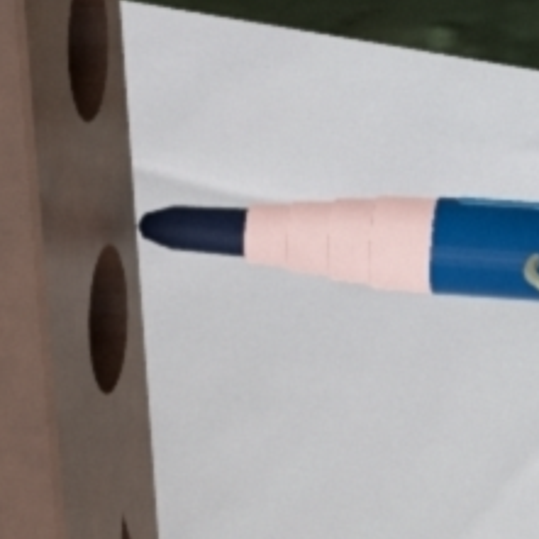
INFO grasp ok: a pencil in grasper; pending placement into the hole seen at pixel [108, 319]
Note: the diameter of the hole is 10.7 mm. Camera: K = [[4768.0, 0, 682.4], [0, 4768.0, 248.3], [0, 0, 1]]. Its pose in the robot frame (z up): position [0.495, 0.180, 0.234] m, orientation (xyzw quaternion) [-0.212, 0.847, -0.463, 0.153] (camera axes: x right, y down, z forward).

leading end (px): [137, 225]
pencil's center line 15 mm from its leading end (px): [346, 239]
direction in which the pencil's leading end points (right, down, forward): [-1.00, -0.07, 0.05]
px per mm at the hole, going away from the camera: 3.7
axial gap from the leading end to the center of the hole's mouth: 1.1 mm
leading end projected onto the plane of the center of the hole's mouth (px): [122, 225]

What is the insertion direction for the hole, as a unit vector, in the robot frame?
[0.92, 0.39, 0.00]

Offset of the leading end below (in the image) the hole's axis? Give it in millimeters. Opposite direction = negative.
-6.7

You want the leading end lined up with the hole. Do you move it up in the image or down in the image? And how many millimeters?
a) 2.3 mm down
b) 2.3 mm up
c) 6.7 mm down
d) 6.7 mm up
c

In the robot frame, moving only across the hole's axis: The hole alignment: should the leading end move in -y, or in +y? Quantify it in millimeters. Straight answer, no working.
6.1 mm +y

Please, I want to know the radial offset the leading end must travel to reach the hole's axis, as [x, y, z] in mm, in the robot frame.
[-2.6, 6.1, -3.8]

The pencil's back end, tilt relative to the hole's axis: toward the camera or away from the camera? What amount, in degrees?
5.4° away

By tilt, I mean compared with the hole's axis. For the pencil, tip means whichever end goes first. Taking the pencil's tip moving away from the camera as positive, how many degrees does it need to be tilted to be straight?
5.4°

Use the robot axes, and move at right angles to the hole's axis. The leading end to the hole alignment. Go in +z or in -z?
-z

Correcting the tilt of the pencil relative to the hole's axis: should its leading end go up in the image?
no

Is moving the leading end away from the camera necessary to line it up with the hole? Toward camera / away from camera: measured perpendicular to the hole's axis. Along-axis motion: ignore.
no

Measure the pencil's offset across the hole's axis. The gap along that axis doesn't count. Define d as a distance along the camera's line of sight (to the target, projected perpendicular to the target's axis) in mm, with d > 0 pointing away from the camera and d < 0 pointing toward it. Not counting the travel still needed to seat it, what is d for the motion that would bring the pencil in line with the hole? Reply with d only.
-3.5
